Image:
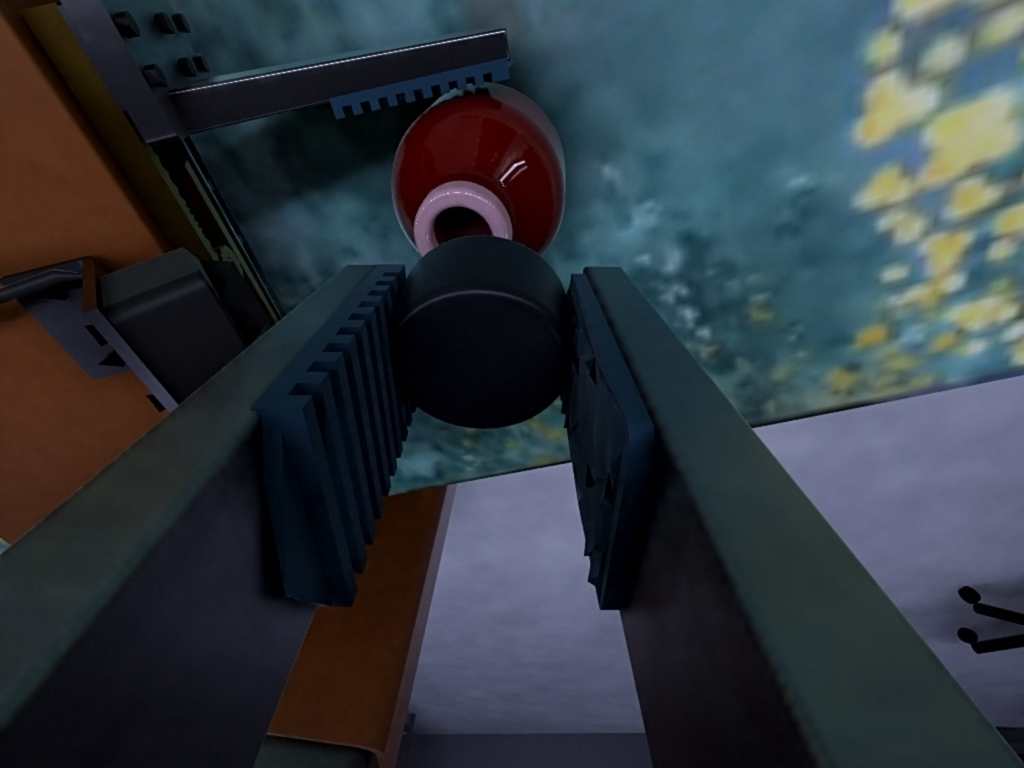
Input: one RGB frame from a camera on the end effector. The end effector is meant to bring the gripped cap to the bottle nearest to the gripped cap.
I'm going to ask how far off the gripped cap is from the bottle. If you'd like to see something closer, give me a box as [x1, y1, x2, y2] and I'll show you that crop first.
[300, 70, 680, 450]
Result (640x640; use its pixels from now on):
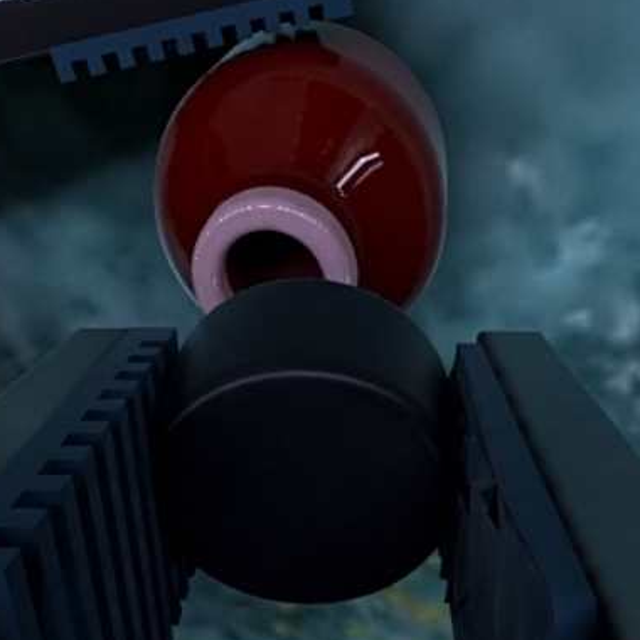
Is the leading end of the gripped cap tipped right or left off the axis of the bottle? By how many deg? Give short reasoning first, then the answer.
Leading end at (311, 408)
10 mm back along its center line: (305, 474)
If it were straight, that would be at (295, 472)
The difference has a component of 9.7 px right
At about 11.9 px/mm, that's 9.7 / 11.9 = 0.8 mm
Its back end leans asin(0.8 / 10) = 5° that way, so its leading end points left
Answer: left, 5°
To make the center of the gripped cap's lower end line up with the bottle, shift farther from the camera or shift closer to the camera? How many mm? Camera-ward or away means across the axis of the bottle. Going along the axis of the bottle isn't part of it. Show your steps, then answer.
Leading end at (311, 408), bottle at (270, 287)
Gap along the axis ≈ 35.7 mm
Pushed straight on, it lands at (348, 258)
Its miss has a component of 54.4 px closer to the camera
Scale that way ≈ 7.3 px/mm
Offset = 54.4 / 7.3 = 7.5 mm
Answer: farther, 7.5 mm
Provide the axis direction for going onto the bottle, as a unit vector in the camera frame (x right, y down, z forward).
[0.09, -0.65, 0.76]
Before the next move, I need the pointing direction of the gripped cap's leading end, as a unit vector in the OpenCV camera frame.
[0.01, -0.67, 0.75]
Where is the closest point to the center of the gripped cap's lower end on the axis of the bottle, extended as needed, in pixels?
(208, 440)
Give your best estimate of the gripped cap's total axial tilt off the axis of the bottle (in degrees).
5°
